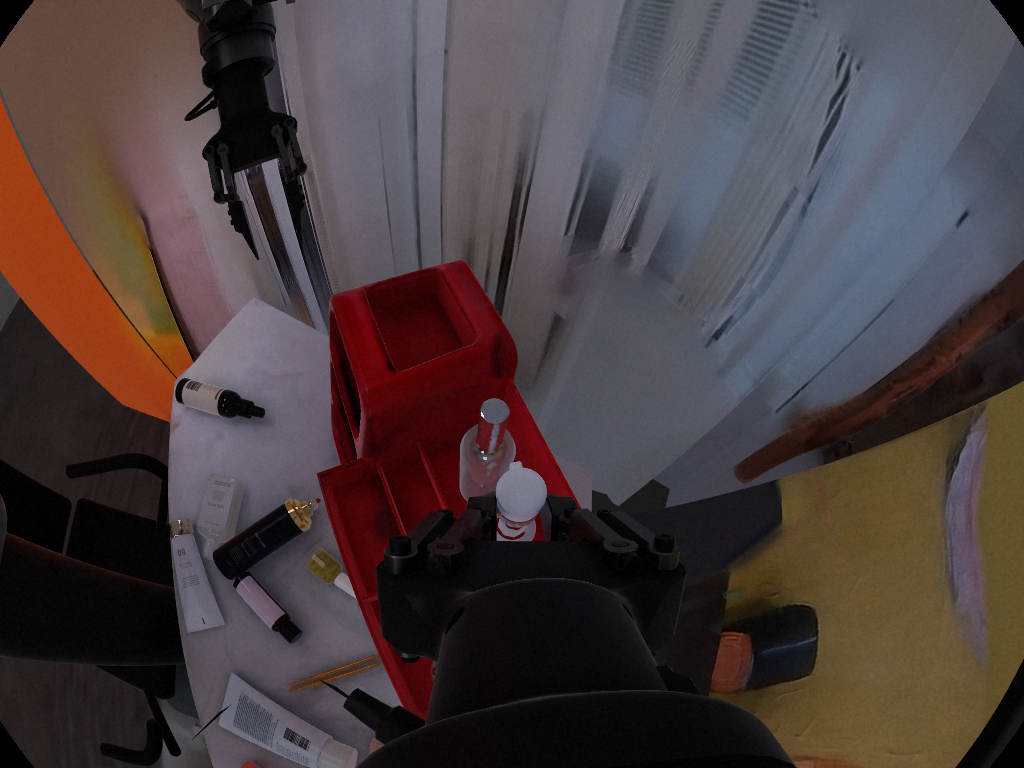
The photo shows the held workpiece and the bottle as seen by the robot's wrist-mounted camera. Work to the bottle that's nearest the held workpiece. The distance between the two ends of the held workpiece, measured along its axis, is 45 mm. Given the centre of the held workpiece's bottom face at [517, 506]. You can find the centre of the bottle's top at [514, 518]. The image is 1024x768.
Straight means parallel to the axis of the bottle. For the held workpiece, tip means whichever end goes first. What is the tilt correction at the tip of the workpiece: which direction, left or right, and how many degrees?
Left, 5°
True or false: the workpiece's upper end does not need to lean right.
false
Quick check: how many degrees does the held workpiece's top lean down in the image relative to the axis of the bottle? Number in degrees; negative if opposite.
6
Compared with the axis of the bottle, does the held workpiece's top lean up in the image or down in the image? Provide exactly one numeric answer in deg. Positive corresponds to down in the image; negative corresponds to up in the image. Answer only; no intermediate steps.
6
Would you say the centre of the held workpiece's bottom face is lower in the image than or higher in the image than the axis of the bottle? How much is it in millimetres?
4.9 mm lower
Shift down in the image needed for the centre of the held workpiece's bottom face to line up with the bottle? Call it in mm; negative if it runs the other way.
-4.9
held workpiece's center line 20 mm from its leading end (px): [519, 500]
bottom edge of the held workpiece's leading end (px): [517, 527]
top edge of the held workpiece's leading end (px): [517, 484]
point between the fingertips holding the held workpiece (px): [517, 496]
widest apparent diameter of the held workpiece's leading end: 44 px
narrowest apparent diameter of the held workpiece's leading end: 43 px
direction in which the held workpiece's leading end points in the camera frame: [-0.03, 0.43, 0.90]
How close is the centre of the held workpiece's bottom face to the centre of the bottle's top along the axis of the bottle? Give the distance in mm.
Hard to tell from nearly end-on: about 36 to 67 mm. A look from the side would help.
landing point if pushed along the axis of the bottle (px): [507, 525]
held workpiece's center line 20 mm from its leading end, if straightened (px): [522, 496]
